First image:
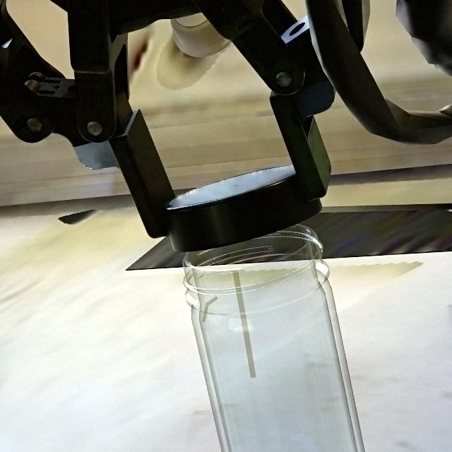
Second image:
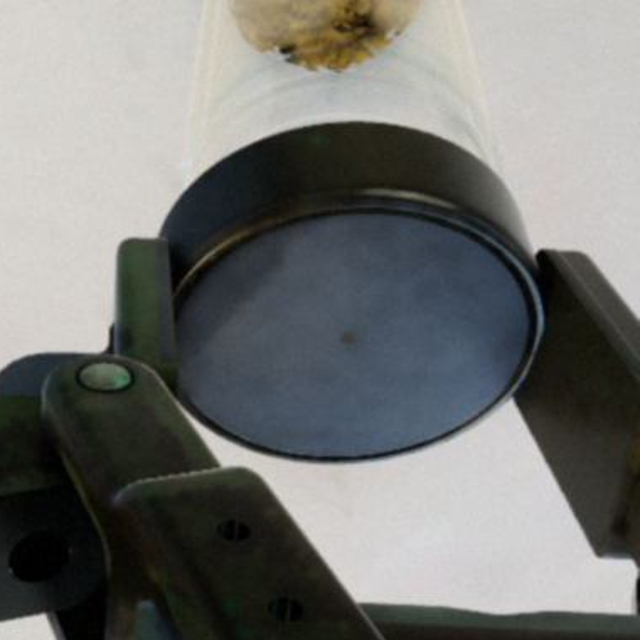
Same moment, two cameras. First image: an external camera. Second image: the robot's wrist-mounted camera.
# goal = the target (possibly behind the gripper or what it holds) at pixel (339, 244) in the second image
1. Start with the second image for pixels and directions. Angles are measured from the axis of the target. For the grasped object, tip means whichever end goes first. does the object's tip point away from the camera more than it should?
no

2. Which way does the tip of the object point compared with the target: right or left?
Left

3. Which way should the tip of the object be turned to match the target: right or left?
Right
